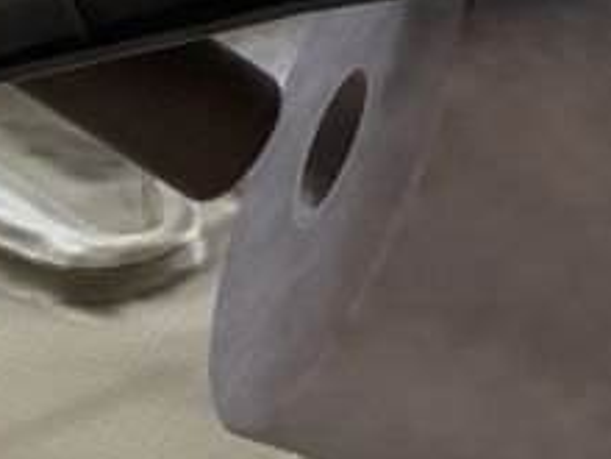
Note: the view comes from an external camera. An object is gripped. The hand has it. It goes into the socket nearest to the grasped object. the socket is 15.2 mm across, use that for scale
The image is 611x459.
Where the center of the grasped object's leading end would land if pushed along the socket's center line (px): [324, 176]
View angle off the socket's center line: 76°

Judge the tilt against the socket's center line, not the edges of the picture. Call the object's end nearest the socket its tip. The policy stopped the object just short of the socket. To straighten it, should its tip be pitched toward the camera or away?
Its tip should be pitched toward the camera.
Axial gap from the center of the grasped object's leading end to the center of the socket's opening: 8 mm
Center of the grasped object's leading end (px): [245, 146]
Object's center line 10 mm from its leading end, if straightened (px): [146, 108]
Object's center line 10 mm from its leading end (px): [158, 91]

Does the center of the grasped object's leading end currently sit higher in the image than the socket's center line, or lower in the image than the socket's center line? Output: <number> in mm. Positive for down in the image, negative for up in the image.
4
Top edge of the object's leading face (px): [284, 84]
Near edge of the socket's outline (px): [351, 148]

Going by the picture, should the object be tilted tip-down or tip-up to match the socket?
tip-up

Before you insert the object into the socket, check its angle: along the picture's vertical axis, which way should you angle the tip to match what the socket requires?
Up
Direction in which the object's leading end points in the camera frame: [0.72, 0.51, 0.48]
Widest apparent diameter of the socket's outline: 153 px
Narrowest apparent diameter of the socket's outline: 39 px
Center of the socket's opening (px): [332, 141]
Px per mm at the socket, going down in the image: 10.1
